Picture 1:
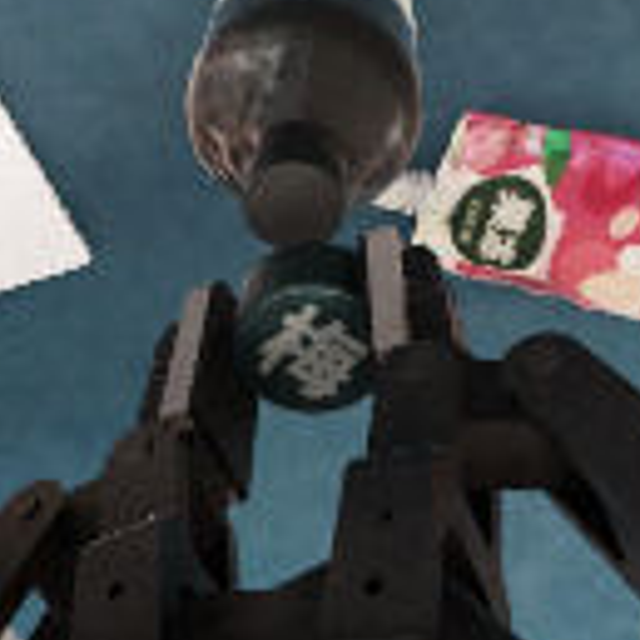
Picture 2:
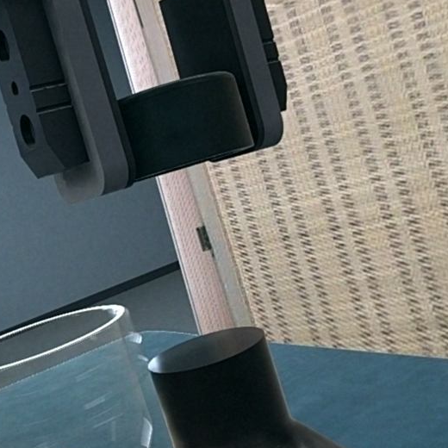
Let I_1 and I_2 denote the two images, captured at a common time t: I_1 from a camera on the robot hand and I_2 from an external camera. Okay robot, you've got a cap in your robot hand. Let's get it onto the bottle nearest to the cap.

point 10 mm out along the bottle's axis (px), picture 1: x=290, y=231
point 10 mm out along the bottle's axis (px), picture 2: x=190, y=300
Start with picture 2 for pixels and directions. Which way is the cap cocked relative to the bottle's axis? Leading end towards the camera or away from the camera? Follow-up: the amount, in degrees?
towards, 2°
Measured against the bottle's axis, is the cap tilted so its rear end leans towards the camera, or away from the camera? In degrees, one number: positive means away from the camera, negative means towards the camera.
2
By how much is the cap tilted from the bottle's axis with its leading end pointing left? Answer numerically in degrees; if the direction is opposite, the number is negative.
1
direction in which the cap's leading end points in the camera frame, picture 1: [0.02, -0.42, 0.91]
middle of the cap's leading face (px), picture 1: x=313, y=305
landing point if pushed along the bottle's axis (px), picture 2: x=235, y=338
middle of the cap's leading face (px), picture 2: x=181, y=167
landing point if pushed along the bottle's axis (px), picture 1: x=321, y=208
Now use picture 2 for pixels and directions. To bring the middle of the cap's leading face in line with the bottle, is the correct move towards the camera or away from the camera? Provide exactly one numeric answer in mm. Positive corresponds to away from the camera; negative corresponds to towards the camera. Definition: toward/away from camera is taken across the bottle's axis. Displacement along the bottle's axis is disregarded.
-1.0
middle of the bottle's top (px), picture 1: x=293, y=207
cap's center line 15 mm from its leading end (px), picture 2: x=159, y=94
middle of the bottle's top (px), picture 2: x=205, y=348
